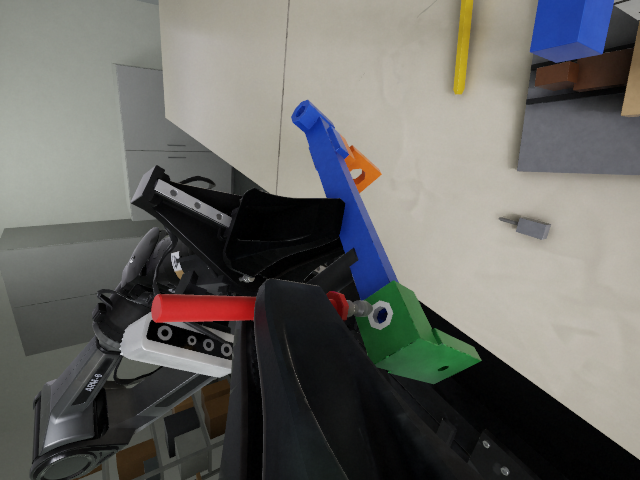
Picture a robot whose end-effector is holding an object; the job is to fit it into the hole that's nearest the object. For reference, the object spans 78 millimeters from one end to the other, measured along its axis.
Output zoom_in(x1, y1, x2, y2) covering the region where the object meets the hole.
zoom_in(310, 250, 410, 350)
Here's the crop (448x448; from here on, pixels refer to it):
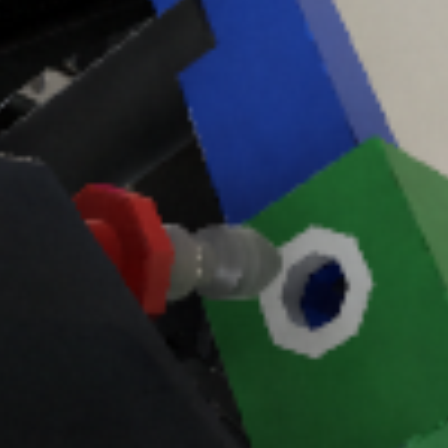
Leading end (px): [269, 263]
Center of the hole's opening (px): [314, 291]
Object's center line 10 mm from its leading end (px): [192, 262]
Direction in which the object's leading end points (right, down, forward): [0.72, 0.14, 0.68]
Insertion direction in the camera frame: [0.66, 0.39, 0.64]
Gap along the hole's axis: 7 mm
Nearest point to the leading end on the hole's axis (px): [268, 270]
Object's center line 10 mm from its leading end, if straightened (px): [199, 231]
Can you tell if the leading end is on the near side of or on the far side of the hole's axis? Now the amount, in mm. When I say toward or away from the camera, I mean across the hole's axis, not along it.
0 mm
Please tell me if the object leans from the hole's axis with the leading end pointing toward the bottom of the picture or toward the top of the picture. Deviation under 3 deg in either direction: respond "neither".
Up
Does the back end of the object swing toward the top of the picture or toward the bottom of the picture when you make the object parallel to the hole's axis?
Up
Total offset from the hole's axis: 1 mm
